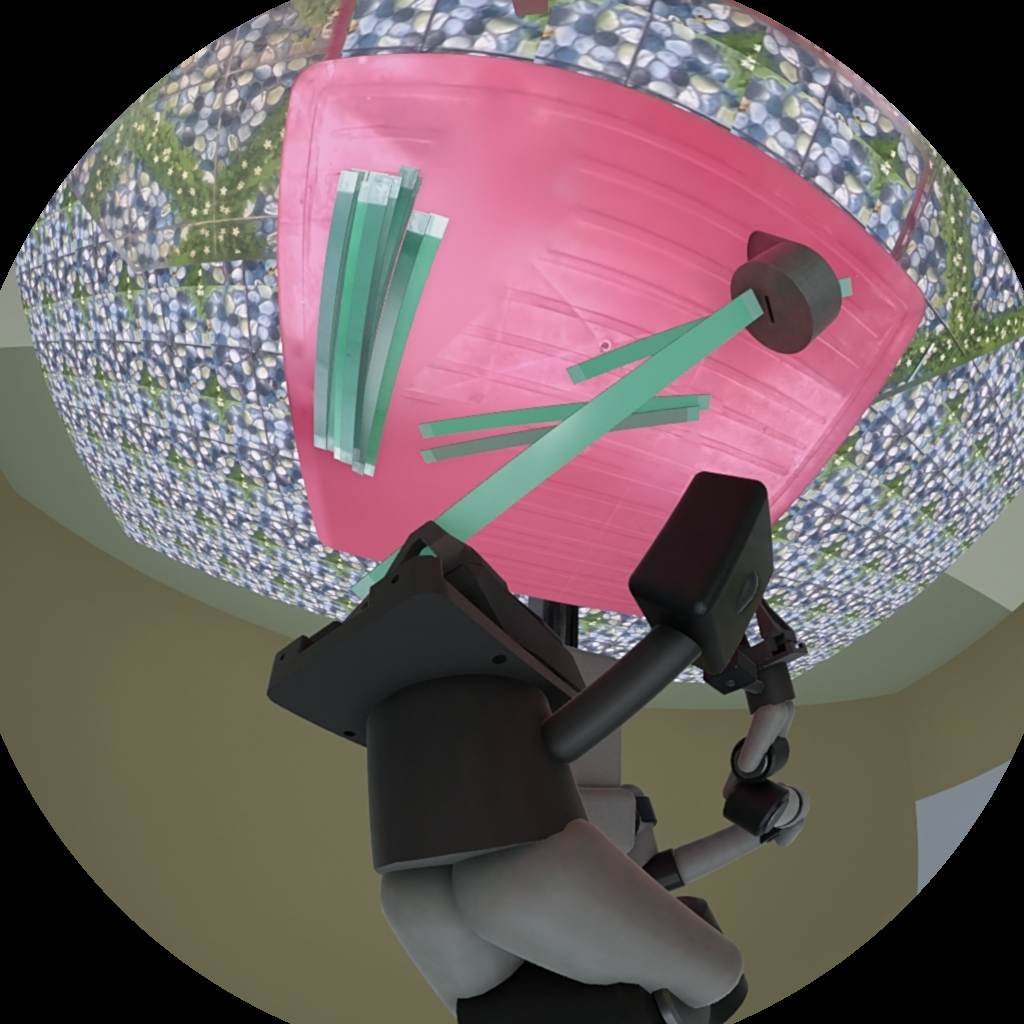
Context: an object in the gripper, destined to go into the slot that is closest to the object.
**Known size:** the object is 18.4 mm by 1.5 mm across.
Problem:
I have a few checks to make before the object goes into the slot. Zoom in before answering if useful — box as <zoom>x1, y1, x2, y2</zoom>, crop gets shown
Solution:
<zoom>700, 260, 800, 360</zoom>
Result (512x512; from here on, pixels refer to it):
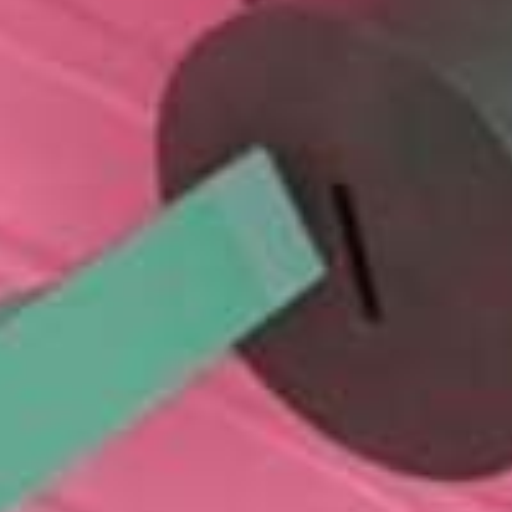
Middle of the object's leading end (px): (290, 210)
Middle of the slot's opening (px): (357, 253)
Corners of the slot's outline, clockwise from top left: (328, 181), (349, 184), (384, 324), (363, 320)
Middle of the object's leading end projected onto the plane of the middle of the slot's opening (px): (323, 186)
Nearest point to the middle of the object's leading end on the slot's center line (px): (324, 277)

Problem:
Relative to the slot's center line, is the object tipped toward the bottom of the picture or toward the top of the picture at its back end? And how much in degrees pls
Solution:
0°

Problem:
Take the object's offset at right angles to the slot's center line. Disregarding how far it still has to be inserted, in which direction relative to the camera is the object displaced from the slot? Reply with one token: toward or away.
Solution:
toward

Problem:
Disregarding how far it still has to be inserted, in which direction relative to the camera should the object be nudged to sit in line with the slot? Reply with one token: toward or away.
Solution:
away

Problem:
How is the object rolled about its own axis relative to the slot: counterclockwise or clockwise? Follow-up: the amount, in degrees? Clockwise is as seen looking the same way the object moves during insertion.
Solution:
16° counterclockwise
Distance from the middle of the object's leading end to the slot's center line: 9.7 mm
